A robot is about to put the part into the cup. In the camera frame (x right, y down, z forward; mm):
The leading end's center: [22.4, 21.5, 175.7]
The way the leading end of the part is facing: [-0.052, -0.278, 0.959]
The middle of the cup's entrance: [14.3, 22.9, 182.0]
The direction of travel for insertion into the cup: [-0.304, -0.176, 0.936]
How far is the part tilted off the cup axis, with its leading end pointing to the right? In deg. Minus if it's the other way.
+15
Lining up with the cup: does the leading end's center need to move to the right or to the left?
left
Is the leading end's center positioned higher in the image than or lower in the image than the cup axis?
higher
